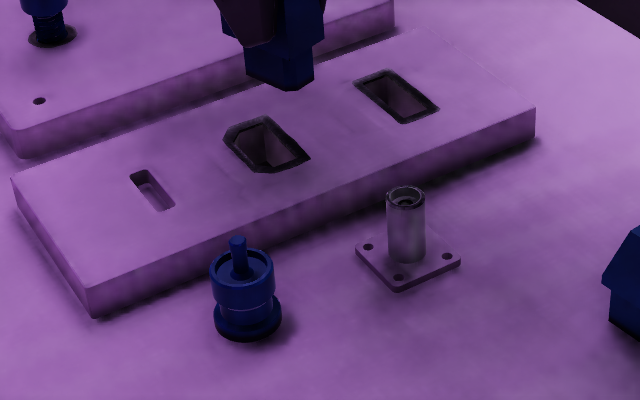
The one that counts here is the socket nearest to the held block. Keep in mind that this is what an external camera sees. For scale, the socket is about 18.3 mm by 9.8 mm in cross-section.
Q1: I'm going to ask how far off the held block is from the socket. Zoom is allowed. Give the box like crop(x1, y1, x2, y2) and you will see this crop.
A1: crop(180, 20, 380, 220)
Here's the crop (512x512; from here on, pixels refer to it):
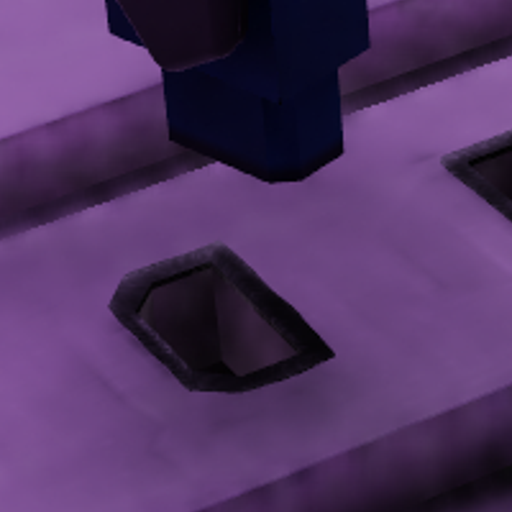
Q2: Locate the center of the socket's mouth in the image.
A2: [210, 323]
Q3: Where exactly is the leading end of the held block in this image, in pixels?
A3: [248, 143]
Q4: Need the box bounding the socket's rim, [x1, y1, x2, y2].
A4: [136, 262, 296, 375]
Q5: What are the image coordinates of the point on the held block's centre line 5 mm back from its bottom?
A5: [244, 95]
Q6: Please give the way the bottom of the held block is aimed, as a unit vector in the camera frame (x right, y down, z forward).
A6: [0.06, 0.80, 0.60]
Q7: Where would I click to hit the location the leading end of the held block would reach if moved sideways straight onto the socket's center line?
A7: [193, 180]
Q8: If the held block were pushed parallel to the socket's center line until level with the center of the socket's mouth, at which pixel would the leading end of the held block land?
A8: [263, 284]
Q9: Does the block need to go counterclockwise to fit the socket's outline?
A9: No
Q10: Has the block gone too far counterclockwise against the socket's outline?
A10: Yes
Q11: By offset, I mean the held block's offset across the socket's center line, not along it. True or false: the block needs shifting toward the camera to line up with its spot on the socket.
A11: True
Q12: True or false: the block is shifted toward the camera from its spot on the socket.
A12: False
